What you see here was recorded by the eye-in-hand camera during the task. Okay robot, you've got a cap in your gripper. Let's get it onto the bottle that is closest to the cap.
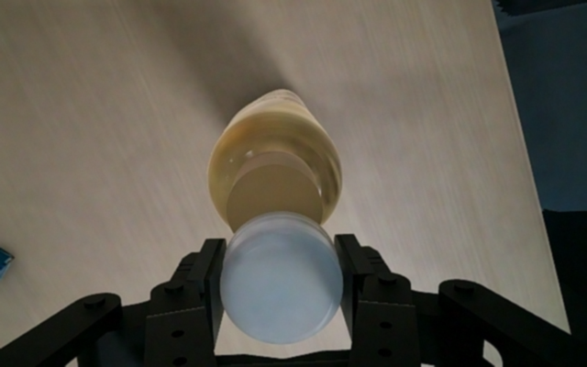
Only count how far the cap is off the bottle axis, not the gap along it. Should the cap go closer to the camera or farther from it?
Closer
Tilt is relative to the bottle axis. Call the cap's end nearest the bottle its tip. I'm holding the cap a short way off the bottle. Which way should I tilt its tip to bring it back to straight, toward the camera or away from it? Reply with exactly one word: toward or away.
toward
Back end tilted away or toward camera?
toward
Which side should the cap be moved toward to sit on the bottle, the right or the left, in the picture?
left
